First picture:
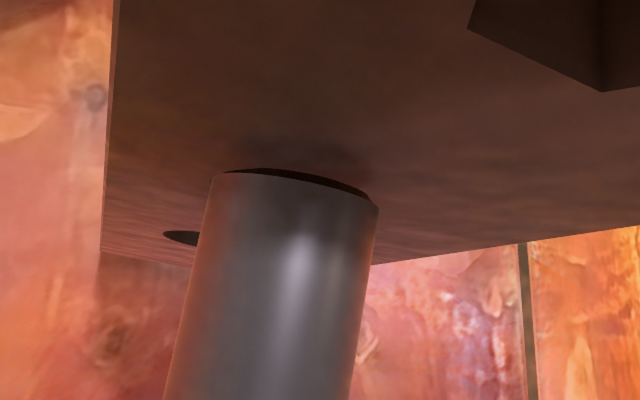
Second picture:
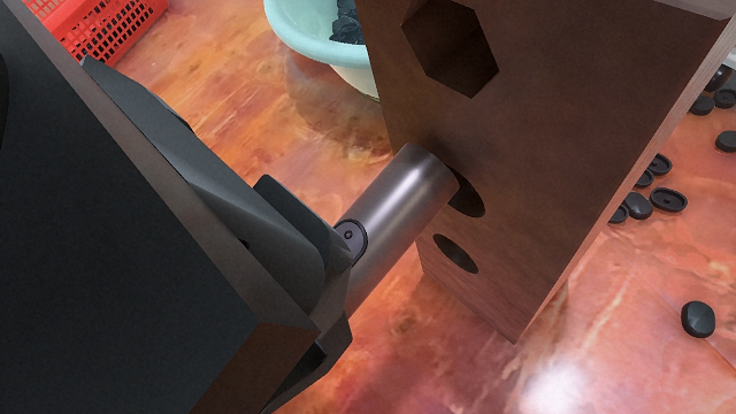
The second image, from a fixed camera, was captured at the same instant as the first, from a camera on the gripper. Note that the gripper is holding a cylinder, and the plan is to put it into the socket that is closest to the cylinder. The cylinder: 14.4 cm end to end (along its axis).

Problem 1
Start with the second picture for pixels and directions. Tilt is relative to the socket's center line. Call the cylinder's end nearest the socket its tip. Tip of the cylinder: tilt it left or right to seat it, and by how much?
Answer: Right by 3°
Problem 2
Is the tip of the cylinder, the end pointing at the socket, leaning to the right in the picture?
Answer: No
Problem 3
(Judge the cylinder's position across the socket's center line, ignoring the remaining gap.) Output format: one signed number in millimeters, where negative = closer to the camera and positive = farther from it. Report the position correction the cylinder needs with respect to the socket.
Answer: 11.9
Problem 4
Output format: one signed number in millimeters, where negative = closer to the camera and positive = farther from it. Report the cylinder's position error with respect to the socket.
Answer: -11.9
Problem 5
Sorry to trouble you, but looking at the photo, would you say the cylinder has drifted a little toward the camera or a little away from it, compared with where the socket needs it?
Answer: toward
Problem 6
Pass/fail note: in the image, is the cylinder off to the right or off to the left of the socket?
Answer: Off to the left
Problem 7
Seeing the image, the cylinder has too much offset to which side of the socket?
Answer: The left
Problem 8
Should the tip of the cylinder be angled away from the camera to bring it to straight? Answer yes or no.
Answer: yes
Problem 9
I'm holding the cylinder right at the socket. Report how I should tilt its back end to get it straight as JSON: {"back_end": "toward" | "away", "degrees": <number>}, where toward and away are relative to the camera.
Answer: {"back_end": "toward", "degrees": 6}
